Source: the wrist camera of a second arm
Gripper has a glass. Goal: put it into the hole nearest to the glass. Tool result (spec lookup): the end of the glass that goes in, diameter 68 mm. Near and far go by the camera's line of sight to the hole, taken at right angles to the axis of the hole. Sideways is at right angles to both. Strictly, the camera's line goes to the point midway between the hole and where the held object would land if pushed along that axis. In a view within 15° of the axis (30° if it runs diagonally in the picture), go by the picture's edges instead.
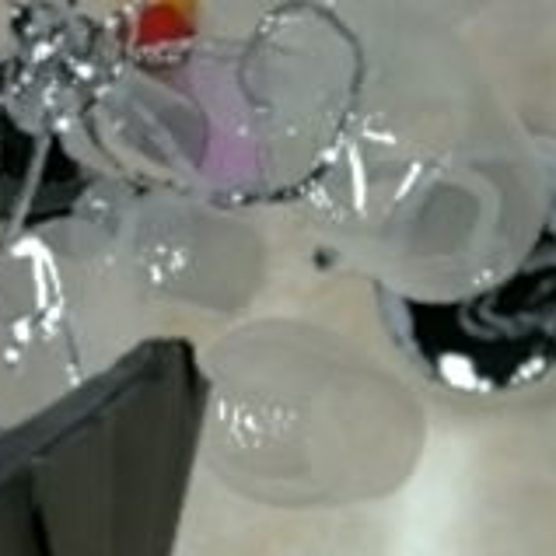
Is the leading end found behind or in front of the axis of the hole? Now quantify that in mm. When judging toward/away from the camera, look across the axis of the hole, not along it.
Can't tell exactly from this view: somewhere between 7.0 mm in front and 8.0 mm behind. A closer look or another angle would help.
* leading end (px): (168, 146)
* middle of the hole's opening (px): (169, 147)
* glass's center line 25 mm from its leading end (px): (142, 133)
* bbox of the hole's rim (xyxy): [133, 99, 208, 196]
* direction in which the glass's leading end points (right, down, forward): [0.44, 0.30, 0.85]
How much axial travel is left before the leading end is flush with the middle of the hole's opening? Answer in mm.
Can't tell exactly at this size: about 0 to 62 mm. A closer look would settle it.
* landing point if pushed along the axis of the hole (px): (170, 147)
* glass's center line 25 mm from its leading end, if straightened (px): (143, 135)
